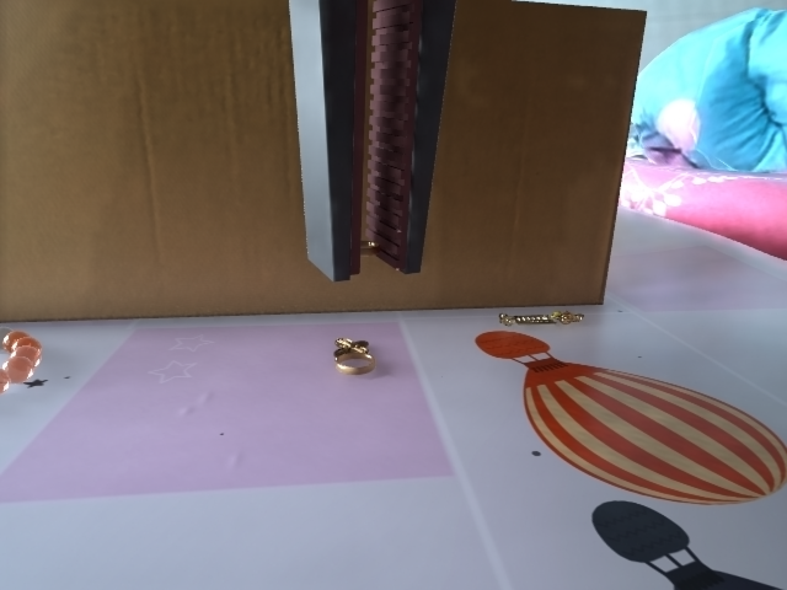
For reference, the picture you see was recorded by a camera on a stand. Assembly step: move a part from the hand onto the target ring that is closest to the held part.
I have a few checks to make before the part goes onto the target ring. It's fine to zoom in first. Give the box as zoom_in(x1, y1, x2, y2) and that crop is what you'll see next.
zoom_in(260, 210, 480, 430)
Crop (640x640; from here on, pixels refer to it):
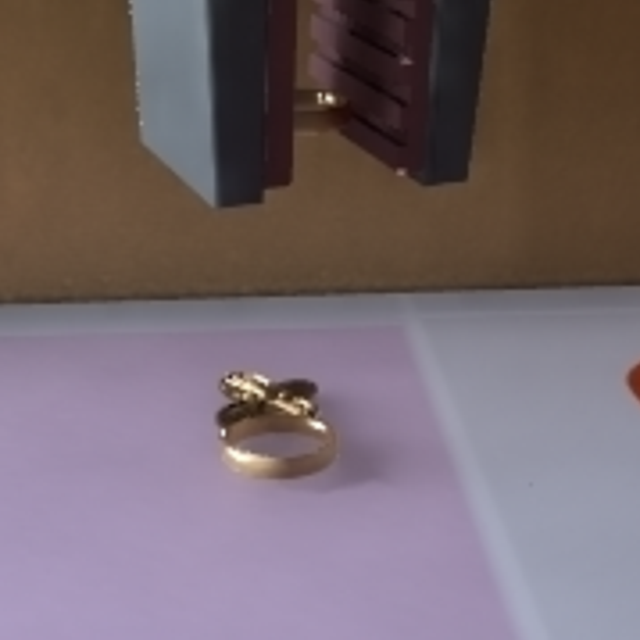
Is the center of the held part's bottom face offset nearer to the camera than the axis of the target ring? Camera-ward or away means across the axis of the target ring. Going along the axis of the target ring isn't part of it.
no
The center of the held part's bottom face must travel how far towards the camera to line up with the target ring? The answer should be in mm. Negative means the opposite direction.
+2.9
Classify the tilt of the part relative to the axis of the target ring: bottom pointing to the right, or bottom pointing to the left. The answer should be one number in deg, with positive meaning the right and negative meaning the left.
-0.5
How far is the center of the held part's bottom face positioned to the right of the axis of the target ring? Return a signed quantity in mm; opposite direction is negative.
+1.7
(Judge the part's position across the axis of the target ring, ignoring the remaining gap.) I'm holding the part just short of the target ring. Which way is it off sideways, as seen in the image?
Right.
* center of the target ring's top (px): (276, 435)
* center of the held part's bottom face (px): (292, 121)
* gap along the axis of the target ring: 33.2 mm
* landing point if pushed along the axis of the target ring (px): (292, 423)
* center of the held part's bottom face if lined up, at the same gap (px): (274, 128)
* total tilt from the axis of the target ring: 0.5°
